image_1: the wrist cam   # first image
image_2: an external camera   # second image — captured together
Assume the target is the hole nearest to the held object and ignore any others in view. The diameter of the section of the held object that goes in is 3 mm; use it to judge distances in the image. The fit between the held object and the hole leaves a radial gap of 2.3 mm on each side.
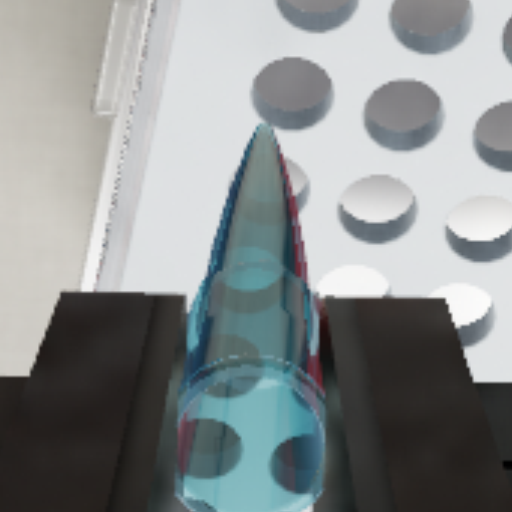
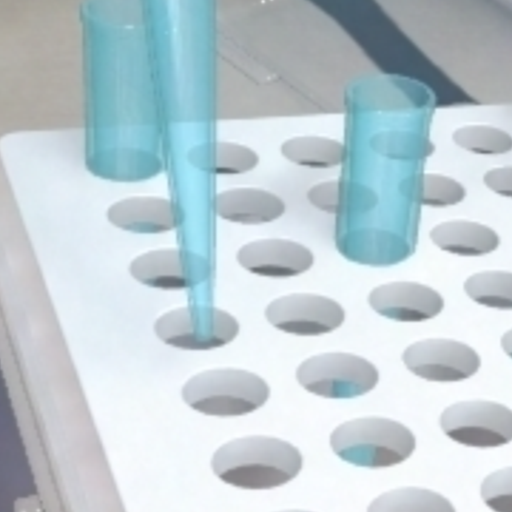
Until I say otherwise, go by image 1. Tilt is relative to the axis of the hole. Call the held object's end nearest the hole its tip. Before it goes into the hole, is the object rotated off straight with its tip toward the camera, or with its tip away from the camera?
It's rotated with its tip away from the camera.

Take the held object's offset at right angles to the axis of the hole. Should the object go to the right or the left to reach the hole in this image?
The right

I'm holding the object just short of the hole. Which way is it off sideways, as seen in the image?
Left.
